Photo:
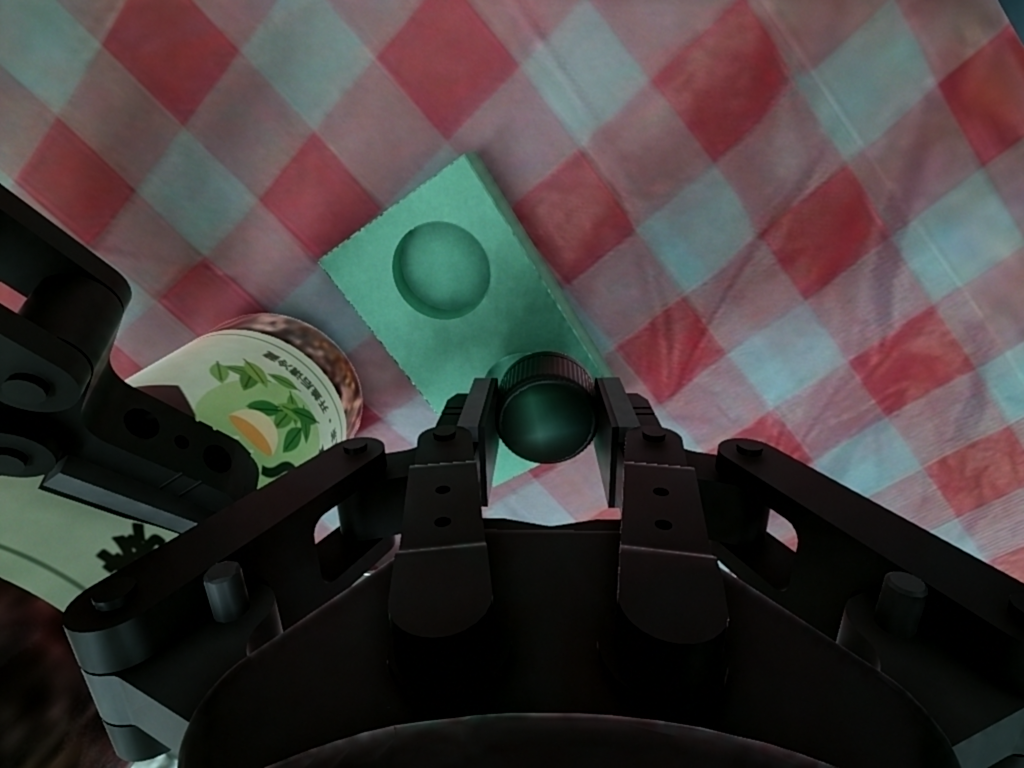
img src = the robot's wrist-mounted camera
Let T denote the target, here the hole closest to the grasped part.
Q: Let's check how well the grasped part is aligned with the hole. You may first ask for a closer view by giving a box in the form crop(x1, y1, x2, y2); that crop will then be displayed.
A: crop(450, 260, 660, 470)
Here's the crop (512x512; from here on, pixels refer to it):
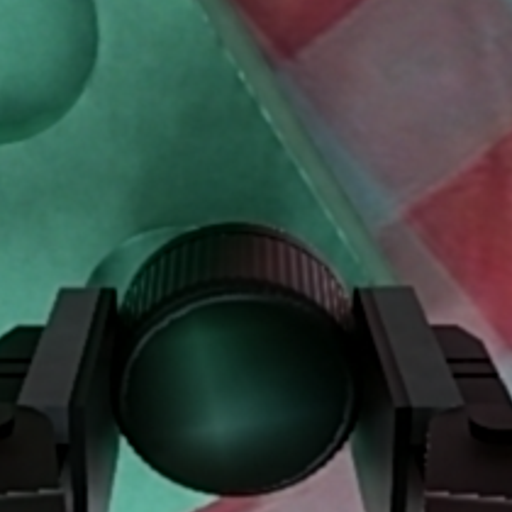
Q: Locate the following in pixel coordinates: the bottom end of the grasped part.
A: [234, 329]
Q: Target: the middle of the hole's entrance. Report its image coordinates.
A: [186, 328]
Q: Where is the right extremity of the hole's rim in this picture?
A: [296, 335]
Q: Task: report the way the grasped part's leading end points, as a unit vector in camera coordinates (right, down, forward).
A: [0.05, -0.45, 0.89]
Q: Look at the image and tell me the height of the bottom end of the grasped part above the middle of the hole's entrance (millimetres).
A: 13 mm
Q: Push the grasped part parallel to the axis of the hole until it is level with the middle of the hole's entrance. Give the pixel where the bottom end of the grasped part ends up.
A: [236, 285]
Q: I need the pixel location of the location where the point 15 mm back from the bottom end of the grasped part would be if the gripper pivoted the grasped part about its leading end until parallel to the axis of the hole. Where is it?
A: [233, 387]
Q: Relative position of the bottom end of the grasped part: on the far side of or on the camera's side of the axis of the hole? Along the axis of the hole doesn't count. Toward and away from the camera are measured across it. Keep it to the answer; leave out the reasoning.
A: Camera's side
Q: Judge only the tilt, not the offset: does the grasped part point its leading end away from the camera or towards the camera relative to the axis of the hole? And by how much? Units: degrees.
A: Towards, 1°
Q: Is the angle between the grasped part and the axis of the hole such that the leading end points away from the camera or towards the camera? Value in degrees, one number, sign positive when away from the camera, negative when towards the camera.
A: -1
